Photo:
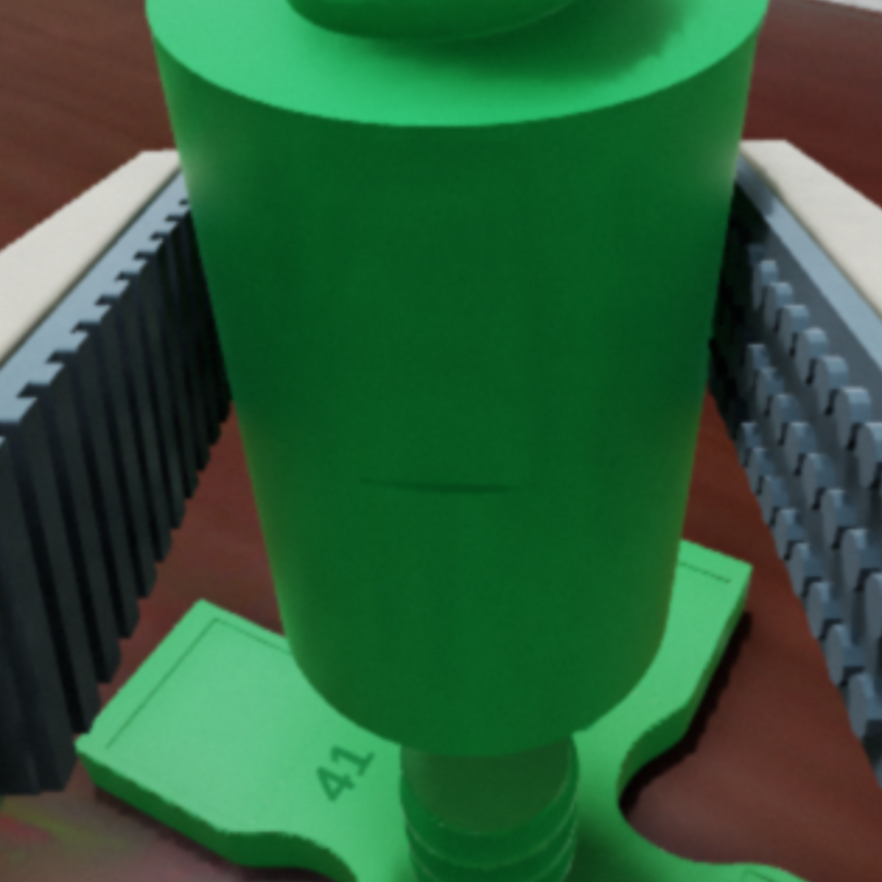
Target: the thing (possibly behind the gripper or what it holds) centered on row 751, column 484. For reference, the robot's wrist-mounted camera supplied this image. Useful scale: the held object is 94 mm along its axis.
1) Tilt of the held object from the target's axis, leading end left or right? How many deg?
left, 1.2°
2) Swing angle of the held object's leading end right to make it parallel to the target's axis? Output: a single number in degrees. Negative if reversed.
1.2
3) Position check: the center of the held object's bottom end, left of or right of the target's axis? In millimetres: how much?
right, 0.2 mm
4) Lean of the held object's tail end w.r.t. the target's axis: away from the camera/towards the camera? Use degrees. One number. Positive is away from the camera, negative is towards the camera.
0.5
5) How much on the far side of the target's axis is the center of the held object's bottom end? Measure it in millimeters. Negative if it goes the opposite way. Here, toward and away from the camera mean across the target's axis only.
1.9
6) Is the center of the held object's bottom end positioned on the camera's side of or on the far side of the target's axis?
far side
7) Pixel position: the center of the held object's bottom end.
(474, 582)
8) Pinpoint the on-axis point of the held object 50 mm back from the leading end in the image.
(463, 185)
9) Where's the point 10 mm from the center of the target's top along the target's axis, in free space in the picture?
(481, 708)
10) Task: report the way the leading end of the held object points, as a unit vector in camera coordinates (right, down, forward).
[0.02, 0.72, 0.69]
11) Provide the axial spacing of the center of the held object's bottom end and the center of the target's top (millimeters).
32.2 mm
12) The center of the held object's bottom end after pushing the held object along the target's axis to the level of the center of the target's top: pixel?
(484, 737)
